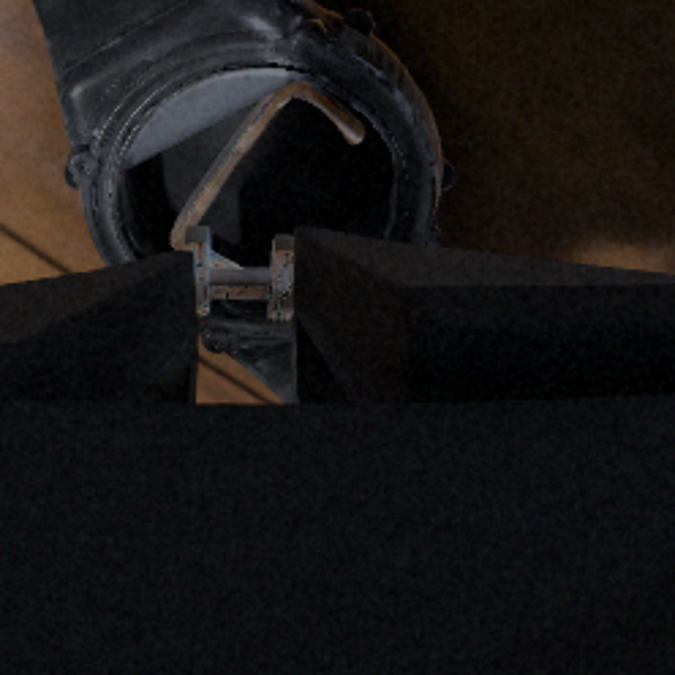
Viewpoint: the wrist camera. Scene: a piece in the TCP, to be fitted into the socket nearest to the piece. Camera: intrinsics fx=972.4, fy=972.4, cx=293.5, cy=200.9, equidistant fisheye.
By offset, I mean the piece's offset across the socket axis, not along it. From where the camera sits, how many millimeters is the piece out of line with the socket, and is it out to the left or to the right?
2.2 mm, to the left

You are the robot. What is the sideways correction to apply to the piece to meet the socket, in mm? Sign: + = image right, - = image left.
+2.2 mm

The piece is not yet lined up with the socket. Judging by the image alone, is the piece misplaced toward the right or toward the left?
Toward the left

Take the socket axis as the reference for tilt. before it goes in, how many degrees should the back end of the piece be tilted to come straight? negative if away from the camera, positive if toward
+7°

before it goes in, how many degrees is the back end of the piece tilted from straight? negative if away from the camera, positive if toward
-7°

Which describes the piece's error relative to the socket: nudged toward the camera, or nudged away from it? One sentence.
It's nudged away from the camera.

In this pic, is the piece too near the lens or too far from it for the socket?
Too far
